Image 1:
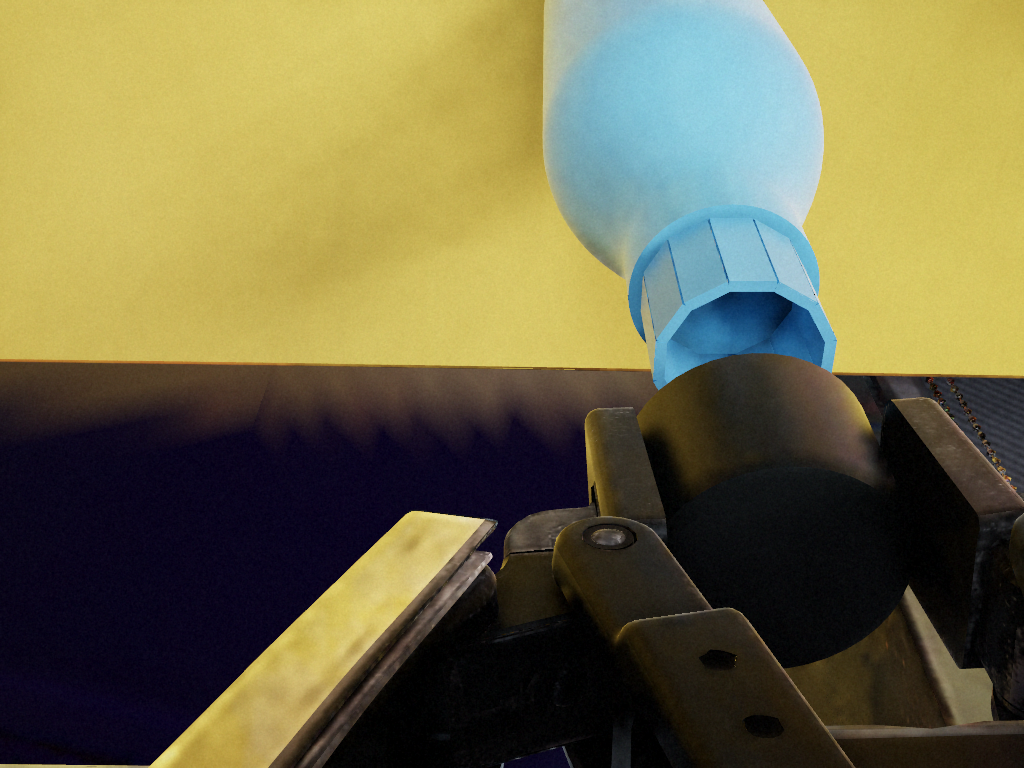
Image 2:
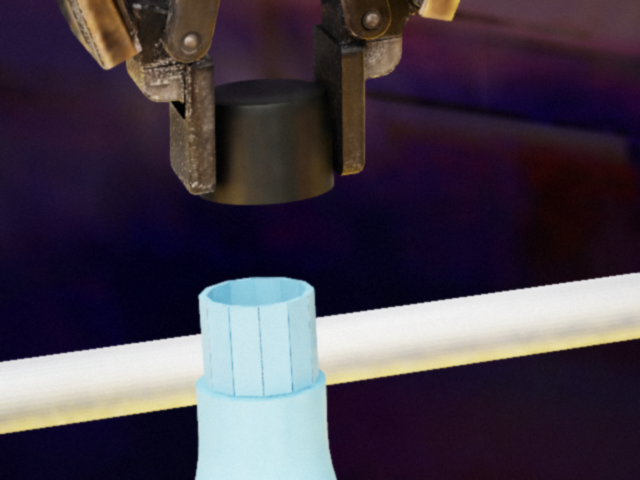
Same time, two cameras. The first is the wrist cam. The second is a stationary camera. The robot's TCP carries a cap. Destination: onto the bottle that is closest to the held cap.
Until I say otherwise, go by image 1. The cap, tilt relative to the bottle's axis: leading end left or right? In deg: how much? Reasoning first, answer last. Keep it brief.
Leading end at [745, 457]
20 mm back along its center line: [770, 542]
If it were straight, that would be at [768, 543]
The difference has a component of 1.7 px right
At about 7.36 px/mm, that's 1.7 / 7.36 = 0.2 mm
Its tail end leans asin(0.2 / 20) = 1° that way, so its leading end points left
=> left, 1°
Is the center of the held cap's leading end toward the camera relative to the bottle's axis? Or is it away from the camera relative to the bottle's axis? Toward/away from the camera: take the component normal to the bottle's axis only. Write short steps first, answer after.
Image 1: leading end at [745, 457], bottle at [744, 361]
Image 2: leading end at [266, 188], bottle at [256, 291]
Let g be the gap along the axis, d the offset away from image 1's camera, and s the offset to the right in image 1
s ≈ -4.1 mm
In image 1 it looks 14.1 mm out along the axis: 0.54 g + 0.84 d + 0.02 s = 14.1
In image 2 it looks 28.0 mm out along the axis: 0.96 g + 0.22 d - 0.15 s = 28.0
Solving: g = 28.9 mm, d = -1.7 mm
=> toward
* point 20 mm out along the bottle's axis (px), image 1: [764, 426]
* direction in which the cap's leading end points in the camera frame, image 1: [0.00, -0.53, 0.85]
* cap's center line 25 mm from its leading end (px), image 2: [259, 99]
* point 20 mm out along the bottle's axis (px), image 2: [252, 221]
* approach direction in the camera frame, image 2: [0.05, 0.97, 0.24]
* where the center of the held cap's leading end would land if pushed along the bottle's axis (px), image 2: [272, 289]
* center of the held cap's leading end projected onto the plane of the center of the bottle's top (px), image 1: [718, 359]
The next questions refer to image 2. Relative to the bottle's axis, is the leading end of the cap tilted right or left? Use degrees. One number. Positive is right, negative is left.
+1
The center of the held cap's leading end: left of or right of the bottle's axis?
right
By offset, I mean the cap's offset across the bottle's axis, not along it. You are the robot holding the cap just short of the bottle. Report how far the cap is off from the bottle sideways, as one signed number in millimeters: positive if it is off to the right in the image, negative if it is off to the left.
+4.4 mm
